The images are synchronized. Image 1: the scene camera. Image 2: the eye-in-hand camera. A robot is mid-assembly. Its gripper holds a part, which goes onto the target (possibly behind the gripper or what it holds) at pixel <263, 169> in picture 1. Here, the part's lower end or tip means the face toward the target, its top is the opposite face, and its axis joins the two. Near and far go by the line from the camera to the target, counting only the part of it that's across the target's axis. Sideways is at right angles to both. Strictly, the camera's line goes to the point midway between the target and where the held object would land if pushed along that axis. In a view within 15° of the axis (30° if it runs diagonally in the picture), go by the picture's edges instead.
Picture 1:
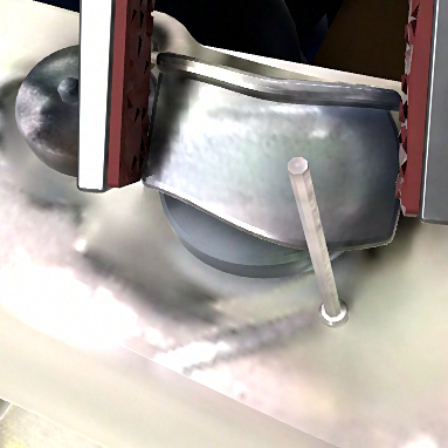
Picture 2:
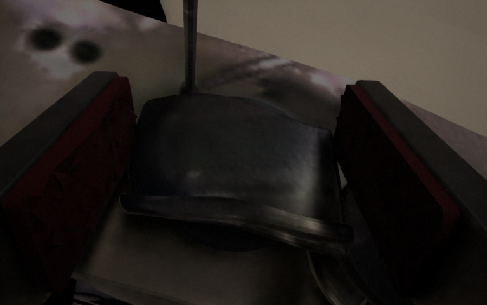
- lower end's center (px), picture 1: (264, 154)
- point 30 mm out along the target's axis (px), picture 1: (235, 65)
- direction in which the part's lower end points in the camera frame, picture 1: [0.17, 0.48, 0.86]
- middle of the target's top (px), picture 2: (239, 167)
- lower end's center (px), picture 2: (239, 163)
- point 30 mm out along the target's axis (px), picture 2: (265, 121)
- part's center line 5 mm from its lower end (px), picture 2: (239, 153)
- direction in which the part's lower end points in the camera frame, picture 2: [-0.03, 0.43, 0.90]
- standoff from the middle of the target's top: 0.0048 m
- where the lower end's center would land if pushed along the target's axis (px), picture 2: (236, 167)
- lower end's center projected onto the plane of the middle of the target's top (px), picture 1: (267, 169)
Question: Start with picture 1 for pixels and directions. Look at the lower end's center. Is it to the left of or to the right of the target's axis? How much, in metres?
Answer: right, 0.0007 m
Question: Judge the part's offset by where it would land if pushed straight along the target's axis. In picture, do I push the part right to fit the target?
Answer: No
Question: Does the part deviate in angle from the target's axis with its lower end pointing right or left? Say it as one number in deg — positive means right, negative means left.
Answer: -3.1
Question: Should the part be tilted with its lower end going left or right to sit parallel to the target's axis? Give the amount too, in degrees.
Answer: right, 3.1°
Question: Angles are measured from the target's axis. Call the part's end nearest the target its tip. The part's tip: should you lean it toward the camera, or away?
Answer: toward
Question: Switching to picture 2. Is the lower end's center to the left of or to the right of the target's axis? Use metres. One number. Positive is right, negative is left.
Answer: -0.0006
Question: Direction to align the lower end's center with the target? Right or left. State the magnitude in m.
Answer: right, 0.0006 m
